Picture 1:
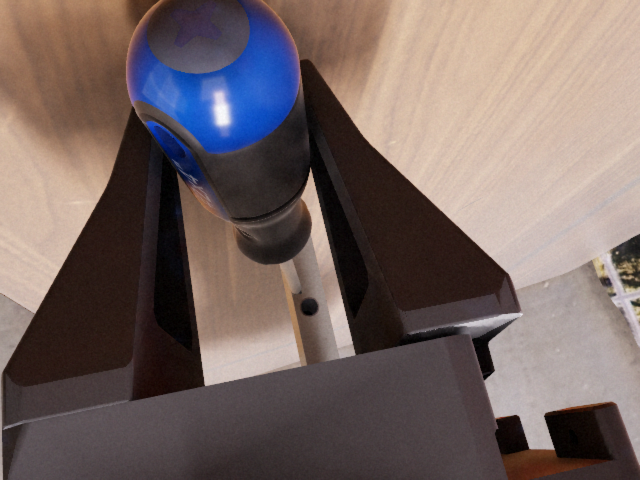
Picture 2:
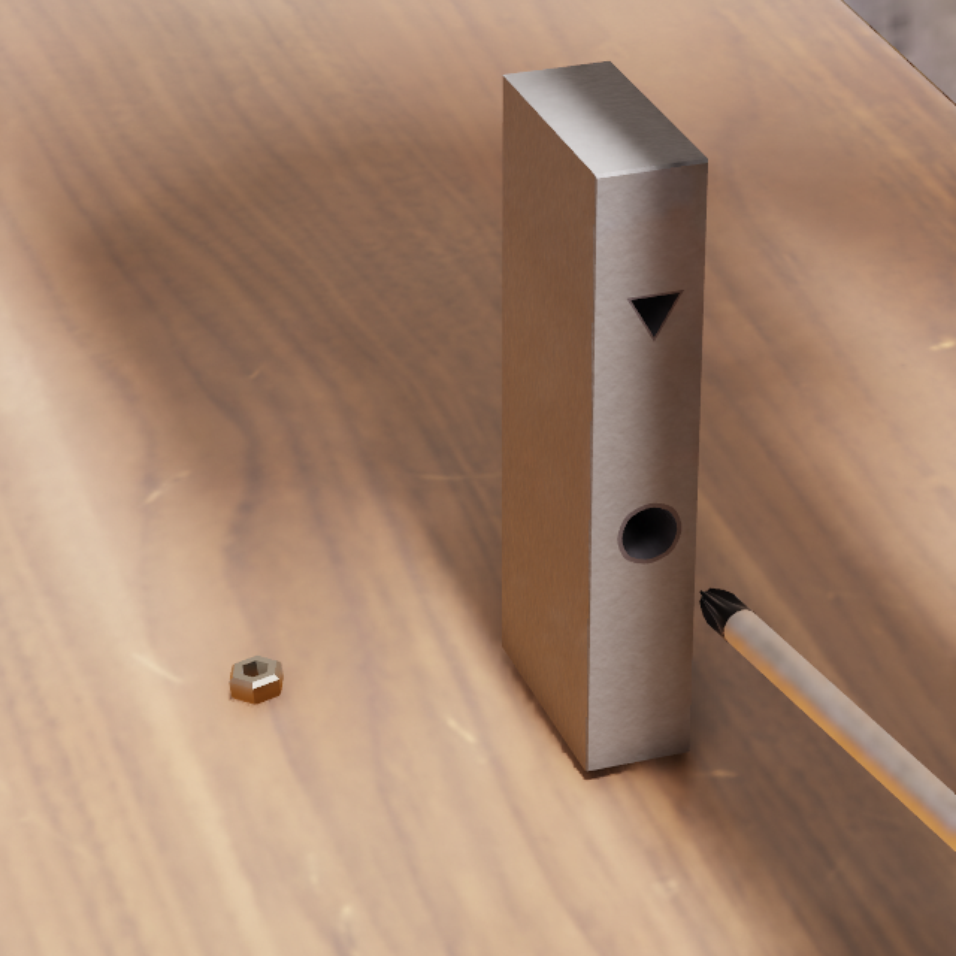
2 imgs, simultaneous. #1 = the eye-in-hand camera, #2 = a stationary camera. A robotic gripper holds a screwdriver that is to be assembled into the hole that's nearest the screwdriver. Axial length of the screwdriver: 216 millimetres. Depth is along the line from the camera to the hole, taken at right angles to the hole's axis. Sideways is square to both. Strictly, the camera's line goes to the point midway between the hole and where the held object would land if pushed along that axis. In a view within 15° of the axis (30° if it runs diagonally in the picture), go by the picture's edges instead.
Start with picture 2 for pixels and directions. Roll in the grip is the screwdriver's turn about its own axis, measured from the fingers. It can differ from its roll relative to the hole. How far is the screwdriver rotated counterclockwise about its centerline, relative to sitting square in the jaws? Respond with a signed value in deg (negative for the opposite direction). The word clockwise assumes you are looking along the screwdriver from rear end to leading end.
1
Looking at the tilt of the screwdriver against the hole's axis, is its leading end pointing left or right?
Left
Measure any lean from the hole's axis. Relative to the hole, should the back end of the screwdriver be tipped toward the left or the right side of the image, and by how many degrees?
Toward the left side, 6 degrees
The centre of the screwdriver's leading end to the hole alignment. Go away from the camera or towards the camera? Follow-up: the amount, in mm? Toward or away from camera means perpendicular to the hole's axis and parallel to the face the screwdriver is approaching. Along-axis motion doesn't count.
9.0 mm towards
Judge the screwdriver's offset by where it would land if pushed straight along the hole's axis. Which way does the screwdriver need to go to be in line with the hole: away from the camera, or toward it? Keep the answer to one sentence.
It needs to go toward the camera.
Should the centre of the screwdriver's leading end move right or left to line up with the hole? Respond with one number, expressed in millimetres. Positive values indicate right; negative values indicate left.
-1.0
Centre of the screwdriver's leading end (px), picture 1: x=297, y=292
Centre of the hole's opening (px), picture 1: x=309, y=306
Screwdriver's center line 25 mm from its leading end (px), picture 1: x=293, y=281
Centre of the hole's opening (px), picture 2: x=649, y=533
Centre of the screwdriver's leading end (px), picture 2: x=705, y=595
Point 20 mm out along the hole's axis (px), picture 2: x=697, y=594
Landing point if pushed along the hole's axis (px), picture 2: x=682, y=565
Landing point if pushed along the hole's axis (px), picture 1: x=296, y=296
